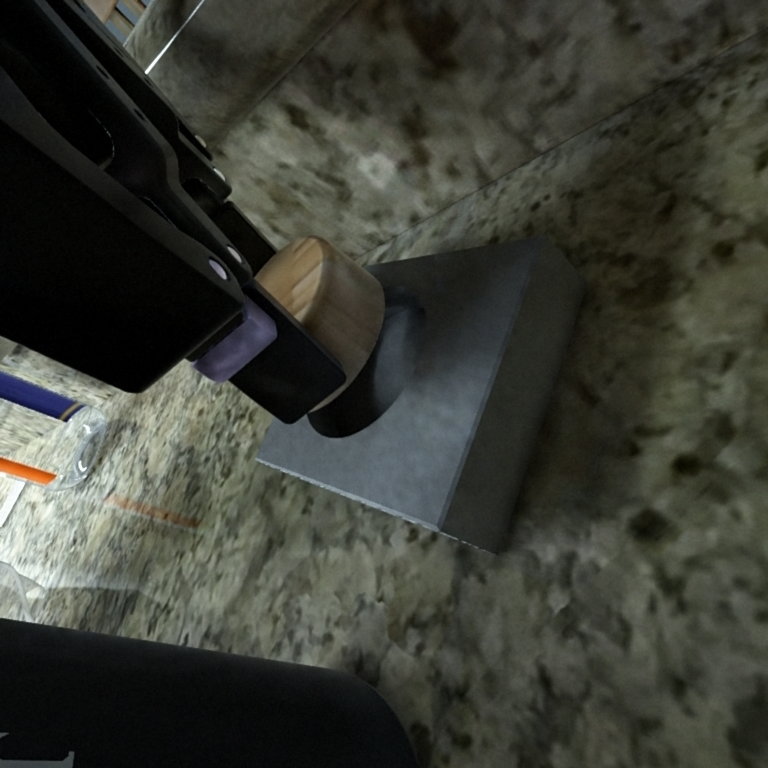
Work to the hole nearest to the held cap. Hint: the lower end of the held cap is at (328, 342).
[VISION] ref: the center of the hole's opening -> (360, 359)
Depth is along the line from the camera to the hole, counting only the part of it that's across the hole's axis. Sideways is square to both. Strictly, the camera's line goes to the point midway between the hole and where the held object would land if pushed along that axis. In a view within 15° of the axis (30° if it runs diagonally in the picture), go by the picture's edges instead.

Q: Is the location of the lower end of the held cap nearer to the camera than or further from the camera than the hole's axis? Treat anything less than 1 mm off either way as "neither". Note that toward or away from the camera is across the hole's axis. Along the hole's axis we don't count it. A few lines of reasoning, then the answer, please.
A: Leading end at (328, 342), hole at (360, 359)
Gap along the axis ≈ 9.9 mm
Pushed straight in, it lands at (351, 356)
Its miss has a component of 8.9 px further from the camera
Scale that way ≈ 1.68 px/mm
Offset = 8.9 / 1.68 = 5.3 mm
=> further
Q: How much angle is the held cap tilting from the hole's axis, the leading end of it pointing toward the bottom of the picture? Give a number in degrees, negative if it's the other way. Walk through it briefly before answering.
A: Leading end at (328, 342)
10 mm back along its center line: (304, 326)
If it were straight, that would be at (304, 326)
The difference has a component of 0.1 px toward the top of the picture
At about 3.3 px/mm, that's 0.1 / 3.3 = 0.0 mm
Its rear end leans asin(0.0 / 10) = 0° that way
=> 0
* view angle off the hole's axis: 57 deg
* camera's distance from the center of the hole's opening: 17.3 cm
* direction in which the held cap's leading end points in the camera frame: [0.69, 0.43, 0.59]
